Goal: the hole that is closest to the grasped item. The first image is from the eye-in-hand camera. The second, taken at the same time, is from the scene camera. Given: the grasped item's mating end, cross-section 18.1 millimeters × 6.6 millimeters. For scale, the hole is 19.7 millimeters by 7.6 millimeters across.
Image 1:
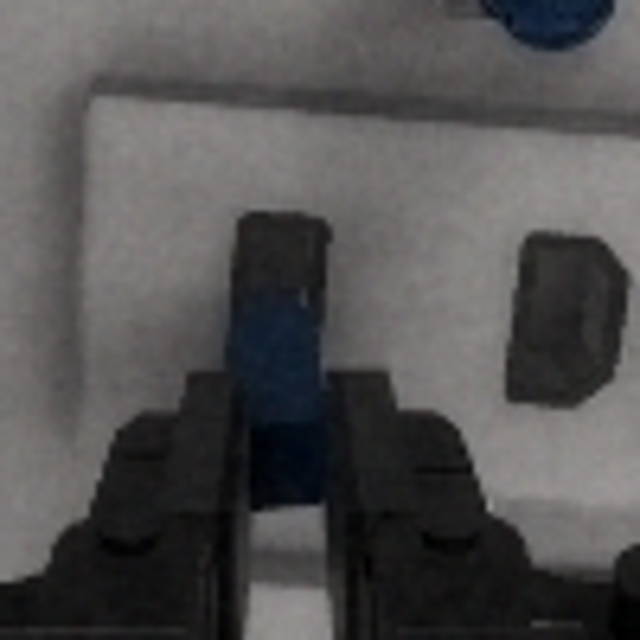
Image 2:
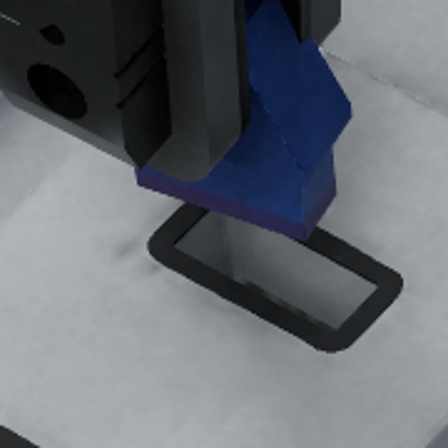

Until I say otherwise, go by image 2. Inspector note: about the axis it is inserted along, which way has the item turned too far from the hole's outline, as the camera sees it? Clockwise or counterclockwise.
counterclockwise
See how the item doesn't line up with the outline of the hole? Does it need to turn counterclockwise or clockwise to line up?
clockwise
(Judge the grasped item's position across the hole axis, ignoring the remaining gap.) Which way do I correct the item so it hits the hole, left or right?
right
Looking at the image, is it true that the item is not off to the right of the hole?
Yes
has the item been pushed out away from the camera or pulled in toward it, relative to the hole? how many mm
pushed out away from the camera, 1.8 mm
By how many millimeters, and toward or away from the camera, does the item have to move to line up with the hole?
1.8 mm toward the camera.
